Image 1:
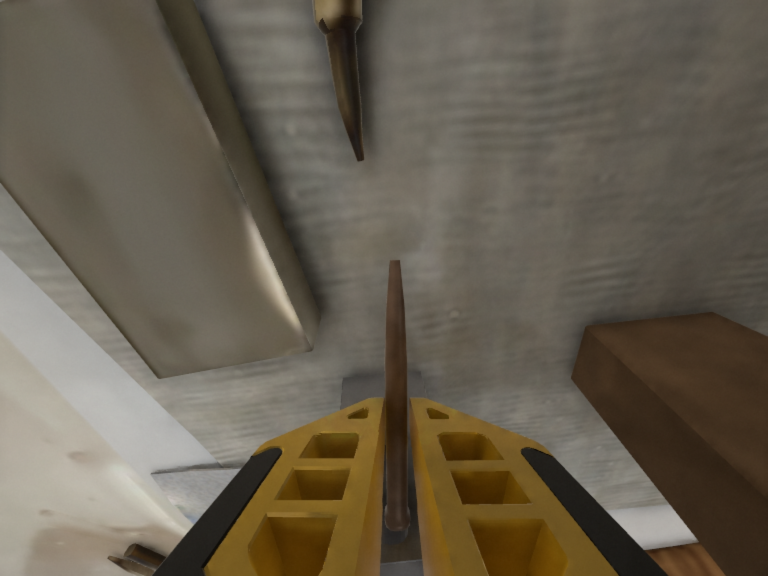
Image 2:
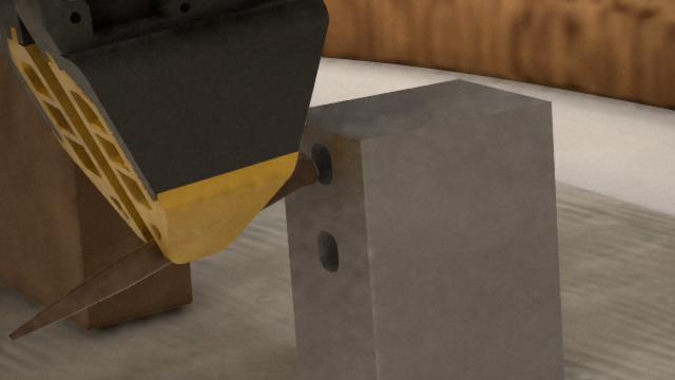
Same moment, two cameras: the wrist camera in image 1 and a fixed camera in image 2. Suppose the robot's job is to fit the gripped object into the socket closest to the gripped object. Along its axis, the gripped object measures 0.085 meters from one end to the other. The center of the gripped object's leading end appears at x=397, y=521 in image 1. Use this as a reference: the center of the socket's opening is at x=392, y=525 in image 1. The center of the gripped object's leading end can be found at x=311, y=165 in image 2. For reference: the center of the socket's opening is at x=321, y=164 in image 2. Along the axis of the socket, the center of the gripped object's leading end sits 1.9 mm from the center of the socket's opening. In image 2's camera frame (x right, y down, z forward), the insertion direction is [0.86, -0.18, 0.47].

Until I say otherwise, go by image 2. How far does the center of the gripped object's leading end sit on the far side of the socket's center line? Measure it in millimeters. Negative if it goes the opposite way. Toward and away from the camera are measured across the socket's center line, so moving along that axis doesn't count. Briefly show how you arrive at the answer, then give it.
Image 2: leading end at x=311, y=165, socket at x=321, y=164
Image 1: leading end at x=397, y=521, socket at x=392, y=525
Let g be the gap along the axis, d the offset away from image 2's camera, and s the offset downward in image 2
s ≈ -0.3 mm
In image 2 it looks 2.6 mm out along the axis: 0.89 g + 0.46 d = 2.6
In image 1 it looks 1.8 mm across the axis (right is positive): 0.96 d - 0.27 s = 1.8
Solving: g = 2.0 mm, d = 1.8 mm
=> 1.8
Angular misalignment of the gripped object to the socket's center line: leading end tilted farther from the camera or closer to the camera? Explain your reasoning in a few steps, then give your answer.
If it were straight, the gripped object would be seen about 63° from end-on
It's seen about 71° from end-on
Its rear end leans 71 - 63 = 8° farther from the camera, so its leading end points closer to the camera
=> Closer
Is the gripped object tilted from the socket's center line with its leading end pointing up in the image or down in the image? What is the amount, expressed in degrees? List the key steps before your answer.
Leading end at x=311, y=165
50 mm back along its center line: x=137, y=264
If it were straight, that would be at x=125, y=203
The difference has a component of 63.2 px down in the image
At about 4.25 px/mm, that's 63.2 / 4.25 = 14.9 mm
Its rear end leans asin(14.9 / 50) = 17° that way, so its leading end points up in the image
=> Up, 17°
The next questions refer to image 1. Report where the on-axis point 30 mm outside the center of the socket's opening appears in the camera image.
x=388, y=474
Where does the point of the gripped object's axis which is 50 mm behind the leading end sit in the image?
x=395, y=379
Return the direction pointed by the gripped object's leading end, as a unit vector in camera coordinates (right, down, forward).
[0.02, 0.98, 0.18]
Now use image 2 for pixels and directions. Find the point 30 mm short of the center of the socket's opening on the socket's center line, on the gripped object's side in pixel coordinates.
x=212, y=186
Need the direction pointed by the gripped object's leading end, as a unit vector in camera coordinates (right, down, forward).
[0.82, -0.48, 0.32]
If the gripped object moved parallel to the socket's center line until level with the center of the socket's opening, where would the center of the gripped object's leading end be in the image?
x=318, y=163
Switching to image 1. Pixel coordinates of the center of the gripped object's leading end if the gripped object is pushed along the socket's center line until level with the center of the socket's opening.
x=397, y=523
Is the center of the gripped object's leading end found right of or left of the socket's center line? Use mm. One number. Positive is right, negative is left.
1.8
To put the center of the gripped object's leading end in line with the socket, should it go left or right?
Left
